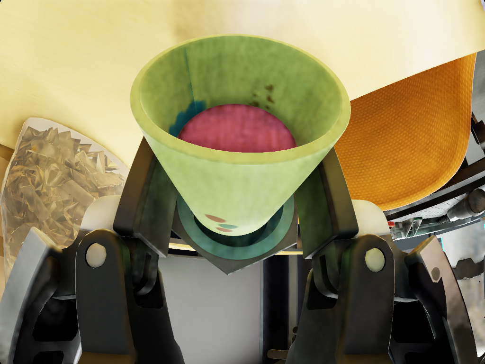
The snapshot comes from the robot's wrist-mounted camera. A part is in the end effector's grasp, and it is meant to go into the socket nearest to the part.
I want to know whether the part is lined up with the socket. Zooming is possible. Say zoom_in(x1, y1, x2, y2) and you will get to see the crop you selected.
zoom_in(140, 40, 420, 320)
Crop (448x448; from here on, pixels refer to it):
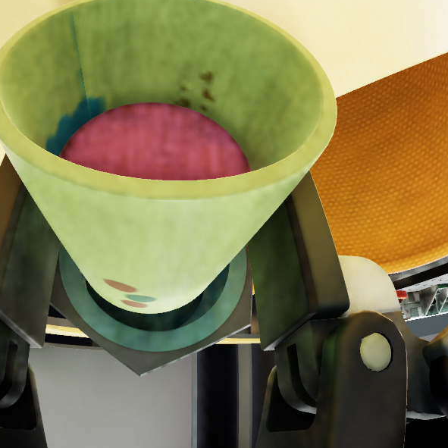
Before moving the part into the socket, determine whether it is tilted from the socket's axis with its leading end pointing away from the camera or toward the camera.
Toward
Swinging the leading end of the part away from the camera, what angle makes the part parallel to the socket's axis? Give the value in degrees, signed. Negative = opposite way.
5
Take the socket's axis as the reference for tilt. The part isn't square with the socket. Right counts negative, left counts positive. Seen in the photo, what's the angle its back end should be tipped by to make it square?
-7°
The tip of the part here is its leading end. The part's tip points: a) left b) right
b
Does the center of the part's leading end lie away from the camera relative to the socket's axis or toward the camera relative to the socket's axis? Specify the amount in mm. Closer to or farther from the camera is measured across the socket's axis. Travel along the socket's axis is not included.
0 mm
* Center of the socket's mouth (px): x=155, y=253
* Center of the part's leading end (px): x=148, y=246
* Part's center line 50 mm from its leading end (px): x=161, y=84
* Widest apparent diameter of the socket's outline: 152 px
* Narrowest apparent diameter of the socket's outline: 144 px
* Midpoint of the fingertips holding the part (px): x=155, y=152
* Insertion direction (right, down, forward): [-0.15, 0.37, 0.92]
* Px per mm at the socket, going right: 3.8
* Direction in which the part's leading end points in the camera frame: [-0.07, 0.48, 0.87]
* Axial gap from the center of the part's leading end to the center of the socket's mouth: 3 mm
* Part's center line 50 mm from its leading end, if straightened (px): x=193, y=118
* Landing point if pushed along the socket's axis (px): x=147, y=249
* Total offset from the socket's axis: 2 mm
